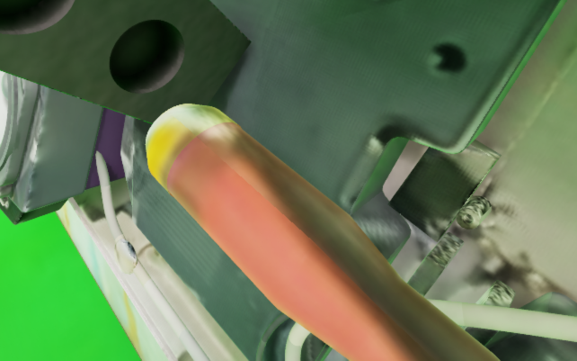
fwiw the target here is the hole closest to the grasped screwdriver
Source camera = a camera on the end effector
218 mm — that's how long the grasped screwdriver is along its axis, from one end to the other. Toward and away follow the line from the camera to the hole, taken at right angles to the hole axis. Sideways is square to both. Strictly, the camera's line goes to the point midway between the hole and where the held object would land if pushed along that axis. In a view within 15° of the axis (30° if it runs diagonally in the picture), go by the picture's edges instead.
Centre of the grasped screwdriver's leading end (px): (174, 129)
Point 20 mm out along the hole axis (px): (182, 83)
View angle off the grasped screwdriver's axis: 56°
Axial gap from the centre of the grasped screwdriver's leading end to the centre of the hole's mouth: 31.0 mm
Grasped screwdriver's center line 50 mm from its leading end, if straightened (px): (294, 239)
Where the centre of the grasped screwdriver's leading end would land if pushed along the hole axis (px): (124, 83)
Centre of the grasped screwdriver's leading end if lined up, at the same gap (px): (202, 99)

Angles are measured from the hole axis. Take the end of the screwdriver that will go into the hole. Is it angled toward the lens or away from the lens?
Toward the lens

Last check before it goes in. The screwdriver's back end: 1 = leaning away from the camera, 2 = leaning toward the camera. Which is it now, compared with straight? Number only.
1

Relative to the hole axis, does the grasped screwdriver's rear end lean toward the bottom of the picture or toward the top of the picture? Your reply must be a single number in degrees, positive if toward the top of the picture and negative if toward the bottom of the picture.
-1

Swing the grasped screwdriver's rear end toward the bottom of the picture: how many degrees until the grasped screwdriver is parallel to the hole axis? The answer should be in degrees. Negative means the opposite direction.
-1

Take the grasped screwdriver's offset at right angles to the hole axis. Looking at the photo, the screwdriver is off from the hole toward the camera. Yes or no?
Yes

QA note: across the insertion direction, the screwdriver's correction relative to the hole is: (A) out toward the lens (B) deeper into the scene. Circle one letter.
B

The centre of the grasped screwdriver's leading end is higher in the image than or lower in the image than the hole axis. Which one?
Lower

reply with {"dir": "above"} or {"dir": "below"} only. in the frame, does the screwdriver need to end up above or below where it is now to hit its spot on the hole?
{"dir": "above"}
